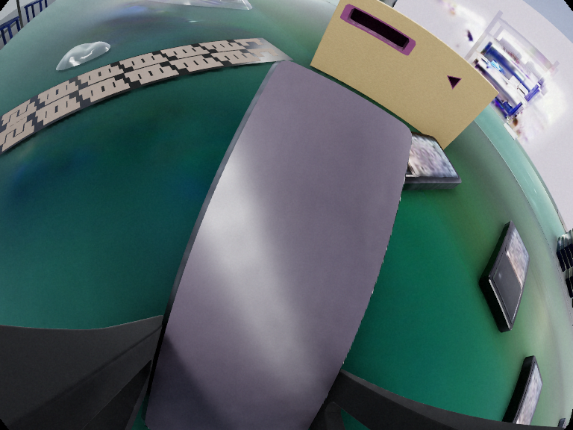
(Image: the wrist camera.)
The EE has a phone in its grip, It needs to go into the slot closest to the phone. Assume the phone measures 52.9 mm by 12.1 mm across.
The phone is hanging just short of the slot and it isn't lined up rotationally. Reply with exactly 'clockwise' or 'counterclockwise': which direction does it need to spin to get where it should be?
counterclockwise
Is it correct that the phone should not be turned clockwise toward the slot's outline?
Yes
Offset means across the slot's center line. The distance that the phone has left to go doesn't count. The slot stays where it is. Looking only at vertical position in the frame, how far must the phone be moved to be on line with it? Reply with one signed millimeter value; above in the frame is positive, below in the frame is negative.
+7.2 mm
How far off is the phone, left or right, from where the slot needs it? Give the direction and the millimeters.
1.3 mm left
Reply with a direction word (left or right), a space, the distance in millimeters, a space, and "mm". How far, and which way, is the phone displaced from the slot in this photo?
left 1.3 mm
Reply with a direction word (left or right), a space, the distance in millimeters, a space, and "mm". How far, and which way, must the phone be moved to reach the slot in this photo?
right 1.3 mm
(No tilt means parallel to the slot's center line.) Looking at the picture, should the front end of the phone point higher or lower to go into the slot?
lower
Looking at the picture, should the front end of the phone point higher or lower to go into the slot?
lower
